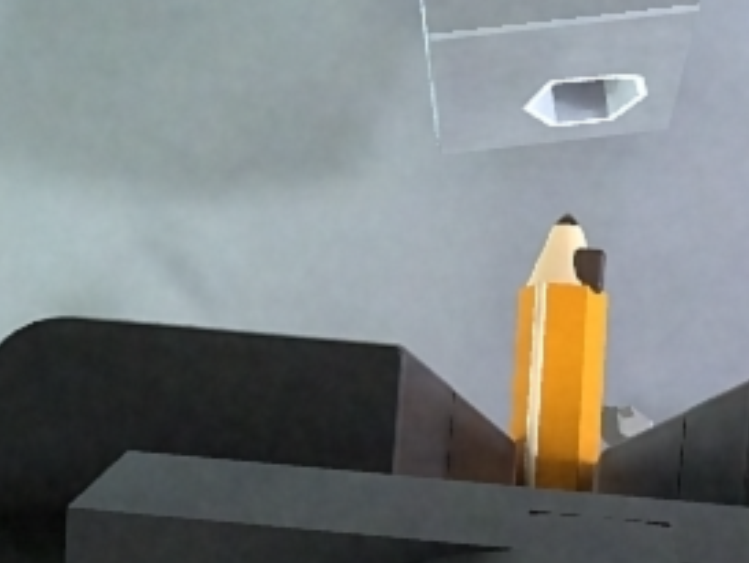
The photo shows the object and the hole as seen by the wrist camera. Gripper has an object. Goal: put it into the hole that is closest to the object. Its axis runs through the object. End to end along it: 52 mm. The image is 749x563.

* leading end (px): (568, 206)
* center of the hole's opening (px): (586, 99)
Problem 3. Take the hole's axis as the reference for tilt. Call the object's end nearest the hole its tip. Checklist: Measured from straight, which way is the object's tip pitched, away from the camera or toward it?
The tip is pitched 4° toward the camera.
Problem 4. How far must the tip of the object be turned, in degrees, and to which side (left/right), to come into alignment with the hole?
11 degrees, left
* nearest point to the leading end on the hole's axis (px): (603, 215)
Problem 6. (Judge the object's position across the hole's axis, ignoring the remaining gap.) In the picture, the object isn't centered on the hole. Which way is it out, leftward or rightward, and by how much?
Leftward, 4 mm
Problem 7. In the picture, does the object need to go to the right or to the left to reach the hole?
It needs to go to the right.
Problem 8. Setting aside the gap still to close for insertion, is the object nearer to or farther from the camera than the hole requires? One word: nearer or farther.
nearer
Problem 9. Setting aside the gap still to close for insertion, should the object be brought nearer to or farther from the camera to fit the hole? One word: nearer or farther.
farther
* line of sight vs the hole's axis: 67°
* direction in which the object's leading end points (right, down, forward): [0.07, -0.97, 0.22]
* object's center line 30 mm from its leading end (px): (553, 466)
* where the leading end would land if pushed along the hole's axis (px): (551, 88)
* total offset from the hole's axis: 6 mm
